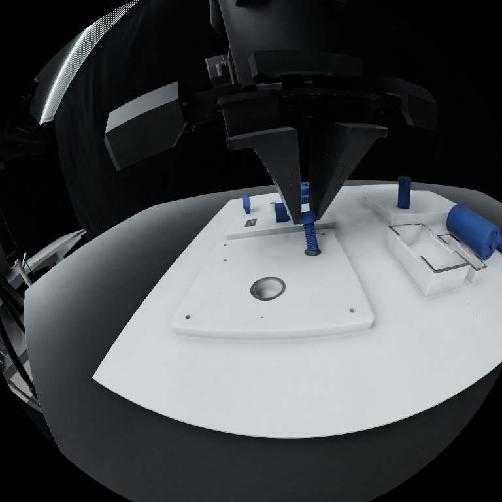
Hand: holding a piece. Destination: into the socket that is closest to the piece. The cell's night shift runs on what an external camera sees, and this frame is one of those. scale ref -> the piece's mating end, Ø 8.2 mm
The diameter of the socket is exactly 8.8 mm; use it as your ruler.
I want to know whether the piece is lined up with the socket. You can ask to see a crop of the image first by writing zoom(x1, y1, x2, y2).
zoom(260, 180, 360, 280)
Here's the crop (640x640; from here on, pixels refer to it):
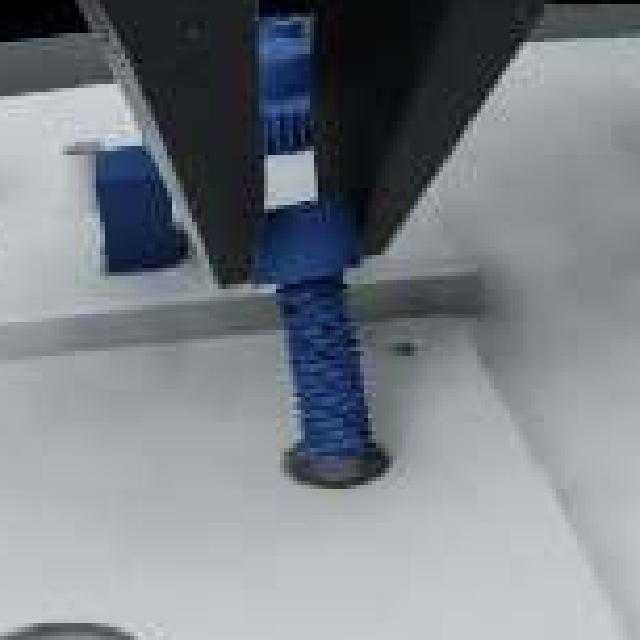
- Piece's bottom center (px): (339, 452)
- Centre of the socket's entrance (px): (335, 461)
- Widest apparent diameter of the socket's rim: 73 px
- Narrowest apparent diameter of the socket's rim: 38 px
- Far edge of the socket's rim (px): (334, 442)
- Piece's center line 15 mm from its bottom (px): (315, 322)
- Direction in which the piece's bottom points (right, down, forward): [0.23, 0.96, 0.16]
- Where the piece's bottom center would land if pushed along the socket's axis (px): (340, 481)
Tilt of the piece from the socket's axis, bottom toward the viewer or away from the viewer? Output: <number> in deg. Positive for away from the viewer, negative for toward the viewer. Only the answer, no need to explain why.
-17
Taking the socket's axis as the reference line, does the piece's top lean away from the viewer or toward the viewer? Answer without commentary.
Away
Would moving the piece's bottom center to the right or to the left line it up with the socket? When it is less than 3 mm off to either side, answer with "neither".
neither
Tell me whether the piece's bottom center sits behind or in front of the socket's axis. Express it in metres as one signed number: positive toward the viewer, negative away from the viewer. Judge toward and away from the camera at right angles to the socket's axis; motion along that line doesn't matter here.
0.0046
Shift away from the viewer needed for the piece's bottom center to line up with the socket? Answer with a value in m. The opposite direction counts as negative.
0.0046
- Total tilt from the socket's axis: 18 degrees
